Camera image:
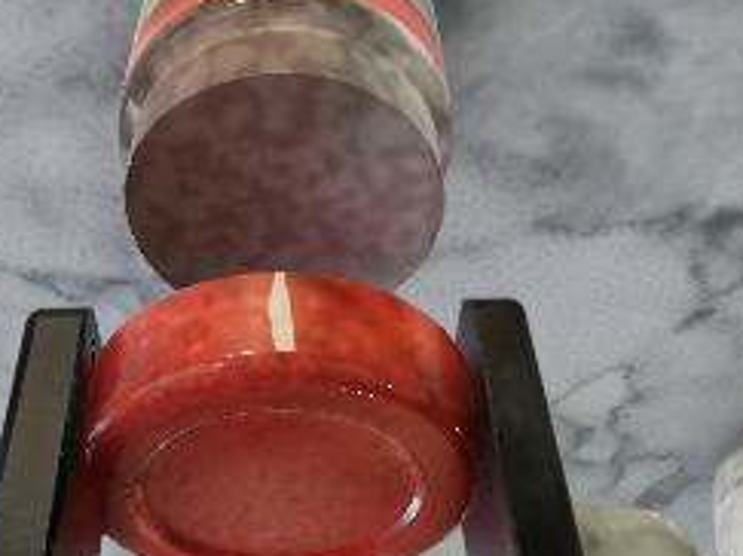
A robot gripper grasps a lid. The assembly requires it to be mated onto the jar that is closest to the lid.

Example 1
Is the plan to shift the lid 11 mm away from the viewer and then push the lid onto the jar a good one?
Not yet. That move goes the wrong way. Tilt the lid's back end 3° toward the viewer, pivoting on its leading end. Shift the lid 11 mm toward the viewer. Then slide it straight on.
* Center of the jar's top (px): [285, 212]
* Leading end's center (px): [282, 401]
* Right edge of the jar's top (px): [446, 214]
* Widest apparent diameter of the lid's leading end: 380 px
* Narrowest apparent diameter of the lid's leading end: 230 px
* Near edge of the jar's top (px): [286, 71]
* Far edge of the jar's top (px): [284, 325]
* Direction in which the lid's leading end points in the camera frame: [-0.04, -0.73, 0.69]
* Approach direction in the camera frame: [-0.04, -0.68, 0.73]
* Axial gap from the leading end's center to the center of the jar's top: 21 mm
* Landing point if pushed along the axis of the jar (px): [283, 276]
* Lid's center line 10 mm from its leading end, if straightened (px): [281, 471]
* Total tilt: 3°
